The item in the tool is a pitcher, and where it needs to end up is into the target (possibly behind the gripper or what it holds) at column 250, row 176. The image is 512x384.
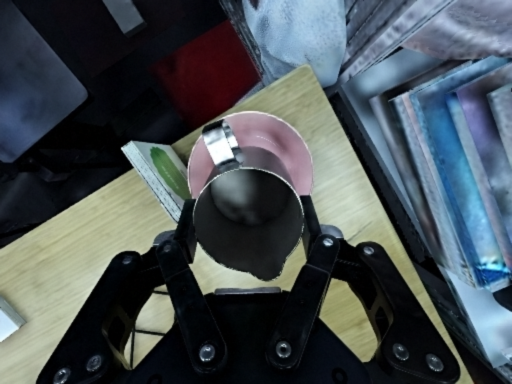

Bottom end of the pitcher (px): [250, 187]
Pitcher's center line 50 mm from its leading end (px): [249, 205]
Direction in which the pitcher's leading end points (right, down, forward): [-0.01, -0.28, 0.96]
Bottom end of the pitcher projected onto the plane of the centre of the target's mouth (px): [250, 186]
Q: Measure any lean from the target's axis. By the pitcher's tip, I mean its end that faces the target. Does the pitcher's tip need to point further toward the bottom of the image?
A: Yes
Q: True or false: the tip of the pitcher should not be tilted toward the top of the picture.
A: True
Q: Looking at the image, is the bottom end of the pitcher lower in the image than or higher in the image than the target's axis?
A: Lower
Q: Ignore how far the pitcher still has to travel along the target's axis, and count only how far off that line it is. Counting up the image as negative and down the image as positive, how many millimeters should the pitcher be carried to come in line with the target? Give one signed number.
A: -9.5 mm
